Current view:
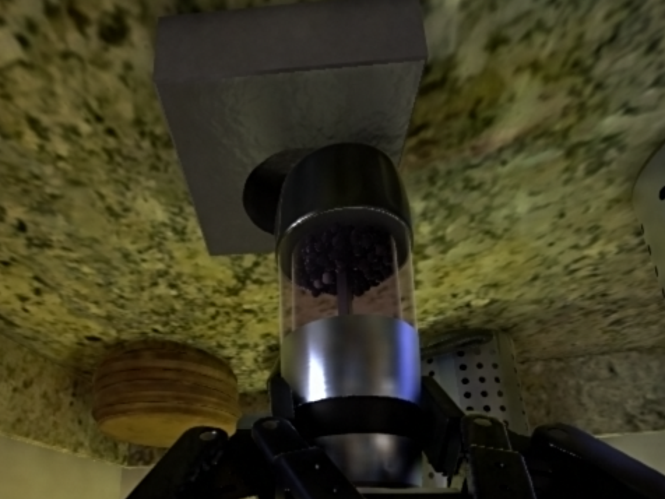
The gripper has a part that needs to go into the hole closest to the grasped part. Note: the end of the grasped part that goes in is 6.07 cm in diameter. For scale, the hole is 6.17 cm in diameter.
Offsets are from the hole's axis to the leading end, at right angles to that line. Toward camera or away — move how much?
19.1 mm away from the camera.
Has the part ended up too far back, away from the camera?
No
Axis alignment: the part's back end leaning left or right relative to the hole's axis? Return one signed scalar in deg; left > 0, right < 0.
1
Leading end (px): (339, 192)
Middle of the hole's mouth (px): (300, 199)
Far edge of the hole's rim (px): (304, 238)
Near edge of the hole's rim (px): (294, 147)
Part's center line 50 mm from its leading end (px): (344, 284)
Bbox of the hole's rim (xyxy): [242, 147, 359, 238]
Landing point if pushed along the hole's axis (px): (337, 163)
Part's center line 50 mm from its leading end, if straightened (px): (346, 284)
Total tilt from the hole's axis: 1 degree
